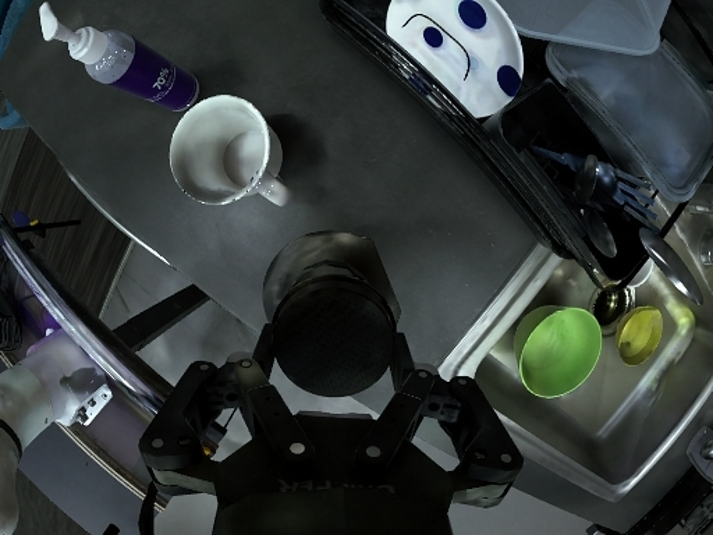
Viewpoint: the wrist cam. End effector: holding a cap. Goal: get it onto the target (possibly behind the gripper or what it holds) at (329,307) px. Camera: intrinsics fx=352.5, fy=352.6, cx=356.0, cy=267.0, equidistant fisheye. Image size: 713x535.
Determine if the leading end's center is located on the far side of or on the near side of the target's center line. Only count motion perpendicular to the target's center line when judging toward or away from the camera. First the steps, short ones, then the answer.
Leading end at [333, 334], target at [329, 307]
Gap along the axis ≈ 38.7 mm
Pushed straight on, it lands at [338, 313]
Its miss has a component of 3.1 px to the far side
Scale that way ≈ 1.36 px/mm
Offset = 3.1 / 1.36 = 2.3 mm
Final answer: Far side
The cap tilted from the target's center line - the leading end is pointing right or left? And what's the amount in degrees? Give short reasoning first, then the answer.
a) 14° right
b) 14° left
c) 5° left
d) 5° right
Leading end at [333, 334]
10 mm back along its center line: [333, 341]
If it were straight, that would be at [332, 340]
The difference has a component of 1.5 px right
At about 1.77 px/mm, that's 1.5 / 1.77 = 0.8 mm
Its rear end leans asin(0.8 / 10) = 5° that way, so its leading end points left
Final answer: c
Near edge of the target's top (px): [340, 264]
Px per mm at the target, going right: 1.4
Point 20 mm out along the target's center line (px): [326, 317]
